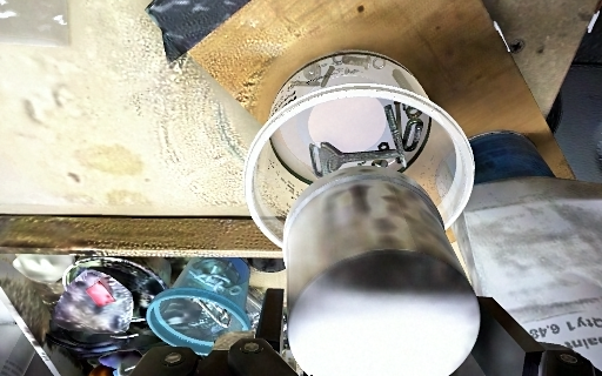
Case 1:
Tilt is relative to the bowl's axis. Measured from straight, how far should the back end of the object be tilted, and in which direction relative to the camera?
16°, away from the camera
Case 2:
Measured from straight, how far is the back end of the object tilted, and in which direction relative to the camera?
16°, toward the camera
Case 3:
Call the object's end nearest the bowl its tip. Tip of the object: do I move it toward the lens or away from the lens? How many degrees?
Toward the lens, 16°
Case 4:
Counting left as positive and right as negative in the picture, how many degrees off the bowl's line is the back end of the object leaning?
-4°
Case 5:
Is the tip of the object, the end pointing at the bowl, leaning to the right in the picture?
No
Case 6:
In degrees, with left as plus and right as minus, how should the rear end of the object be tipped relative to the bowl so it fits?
+4°
